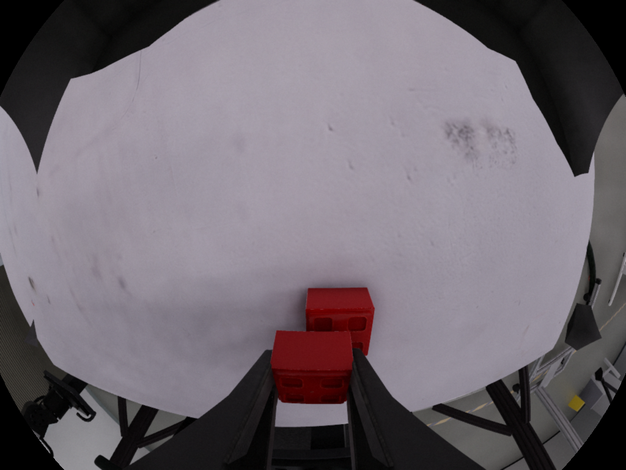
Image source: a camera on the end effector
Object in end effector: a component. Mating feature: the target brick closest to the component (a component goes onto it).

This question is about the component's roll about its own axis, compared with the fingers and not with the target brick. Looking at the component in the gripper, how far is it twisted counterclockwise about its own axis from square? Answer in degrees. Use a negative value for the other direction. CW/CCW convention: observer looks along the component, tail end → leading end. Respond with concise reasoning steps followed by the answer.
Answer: Across its leading end, its midline runs from [279, 350] to [347, 351]
Square in the fingers, that would run from [279, 350] to [347, 351]
So it's rolled about 0°
So: 0
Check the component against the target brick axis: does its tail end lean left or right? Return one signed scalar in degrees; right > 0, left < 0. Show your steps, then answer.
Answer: Leading end at [313, 352]
20 mm back along its center line: [312, 390]
If it were straight, that would be at [311, 385]
The difference has a component of 0.4 px left
At about 2.5 px/mm, that's 0.4 / 2.5 = 0.2 mm
Its tail end leans asin(0.2 / 20) = 1° that way, so its leading end points right
So: -1
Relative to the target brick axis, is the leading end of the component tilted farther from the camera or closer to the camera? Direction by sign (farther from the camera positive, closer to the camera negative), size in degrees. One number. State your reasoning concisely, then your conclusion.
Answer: If it were straight, the component would be seen about 45° from end-on
It's seen about 55° from end-on
Its tail end leans 55 - 45 = 10° farther from the camera, so its leading end points closer to the camera
So: -10
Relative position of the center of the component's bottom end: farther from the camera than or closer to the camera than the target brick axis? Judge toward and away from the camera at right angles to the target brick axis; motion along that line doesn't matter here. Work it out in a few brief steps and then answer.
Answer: Leading end at [313, 352], target brick at [339, 337]
Gap along the axis ≈ 5.3 mm
Pushed straight on, it lands at [313, 344]
Its miss has a component of 6.1 px farther from the camera
Scale that way ≈ 1.52 px/mm
Offset = 6.1 / 1.52 = 4.0 mm
So: Farther
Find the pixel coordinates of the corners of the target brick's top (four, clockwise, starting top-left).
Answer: [308, 313], [372, 312], [366, 356], [309, 358]
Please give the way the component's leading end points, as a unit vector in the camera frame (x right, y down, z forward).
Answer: [0.03, -0.45, 0.89]
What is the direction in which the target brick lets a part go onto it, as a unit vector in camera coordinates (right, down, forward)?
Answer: [0.03, -0.28, 0.96]
